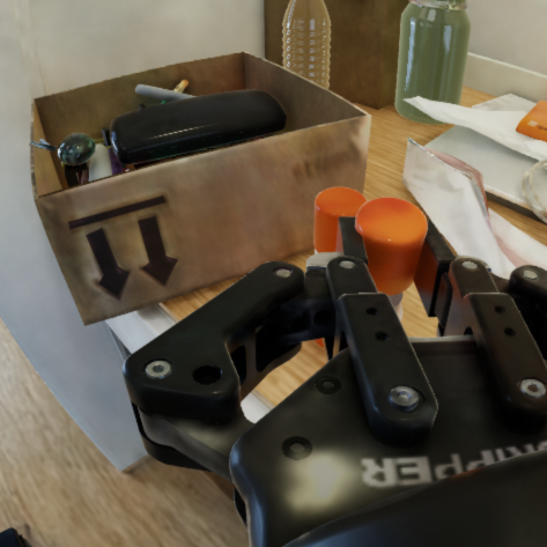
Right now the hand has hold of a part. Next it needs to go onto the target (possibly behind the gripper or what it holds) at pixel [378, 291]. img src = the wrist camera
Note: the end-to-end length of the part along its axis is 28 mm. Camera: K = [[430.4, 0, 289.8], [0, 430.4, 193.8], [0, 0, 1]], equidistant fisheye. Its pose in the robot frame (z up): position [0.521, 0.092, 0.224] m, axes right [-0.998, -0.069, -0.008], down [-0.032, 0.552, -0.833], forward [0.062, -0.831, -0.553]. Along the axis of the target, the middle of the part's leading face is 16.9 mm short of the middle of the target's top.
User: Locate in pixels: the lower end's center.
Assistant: [382, 270]
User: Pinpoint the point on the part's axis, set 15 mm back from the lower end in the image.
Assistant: [387, 243]
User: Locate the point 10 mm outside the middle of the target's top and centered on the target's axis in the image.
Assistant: [382, 275]
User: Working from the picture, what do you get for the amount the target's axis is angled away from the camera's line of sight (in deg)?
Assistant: 44
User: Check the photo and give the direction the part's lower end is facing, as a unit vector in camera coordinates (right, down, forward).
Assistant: [0.00, 0.79, 0.62]
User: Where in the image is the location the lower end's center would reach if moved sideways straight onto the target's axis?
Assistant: [384, 262]
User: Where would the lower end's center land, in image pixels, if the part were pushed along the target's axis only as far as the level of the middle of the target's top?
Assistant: [376, 299]
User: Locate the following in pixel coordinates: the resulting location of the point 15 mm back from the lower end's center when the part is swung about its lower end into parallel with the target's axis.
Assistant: [387, 241]
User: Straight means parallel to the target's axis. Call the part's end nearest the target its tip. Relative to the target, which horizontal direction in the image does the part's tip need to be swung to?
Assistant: Right
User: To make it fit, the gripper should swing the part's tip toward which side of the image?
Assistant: Right
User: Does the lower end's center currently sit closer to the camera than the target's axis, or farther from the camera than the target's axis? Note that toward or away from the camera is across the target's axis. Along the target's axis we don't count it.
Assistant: closer
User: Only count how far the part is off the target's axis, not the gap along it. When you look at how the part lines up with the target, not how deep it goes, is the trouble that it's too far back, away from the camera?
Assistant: No
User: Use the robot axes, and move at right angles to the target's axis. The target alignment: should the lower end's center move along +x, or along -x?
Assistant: -x
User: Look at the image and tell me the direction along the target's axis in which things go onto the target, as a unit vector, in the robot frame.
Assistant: [0.00, 0.00, -1.00]
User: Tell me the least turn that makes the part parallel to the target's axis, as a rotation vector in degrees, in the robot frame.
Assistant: [4, 1, 0]
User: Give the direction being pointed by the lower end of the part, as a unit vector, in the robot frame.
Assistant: [0.02, -0.08, -1.00]
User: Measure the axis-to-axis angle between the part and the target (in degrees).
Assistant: 5
